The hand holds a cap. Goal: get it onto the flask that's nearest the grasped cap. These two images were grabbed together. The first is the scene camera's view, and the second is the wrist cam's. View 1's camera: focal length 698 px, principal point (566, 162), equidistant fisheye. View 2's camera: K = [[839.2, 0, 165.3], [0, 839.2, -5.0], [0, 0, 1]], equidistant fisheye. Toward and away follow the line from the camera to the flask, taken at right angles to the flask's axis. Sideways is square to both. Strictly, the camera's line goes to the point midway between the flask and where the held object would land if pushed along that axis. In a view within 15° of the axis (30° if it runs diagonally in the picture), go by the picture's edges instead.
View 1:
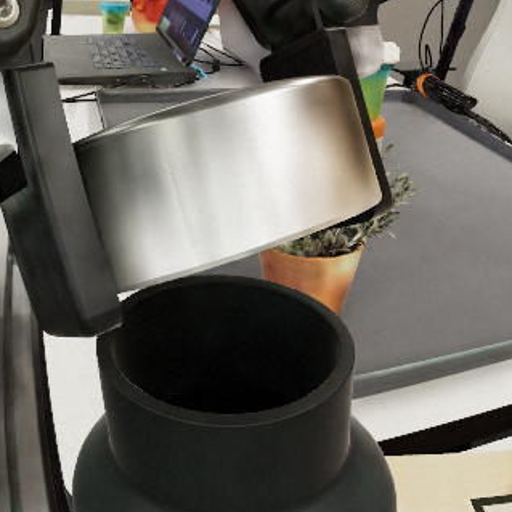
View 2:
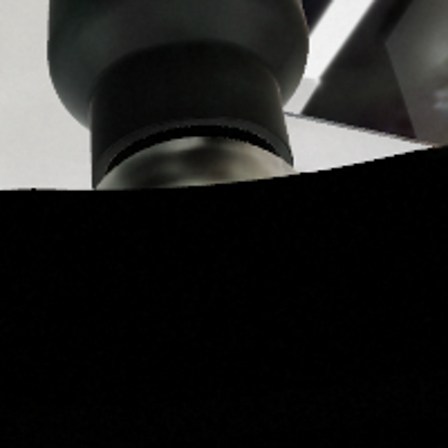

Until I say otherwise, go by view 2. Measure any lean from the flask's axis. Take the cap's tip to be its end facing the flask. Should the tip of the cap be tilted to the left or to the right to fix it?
The tip should be tilted to the left.
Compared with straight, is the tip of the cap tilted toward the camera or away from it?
The tip is tilted 29° away from the camera.
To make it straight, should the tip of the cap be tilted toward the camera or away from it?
The tip should be tilted 29° toward the camera.
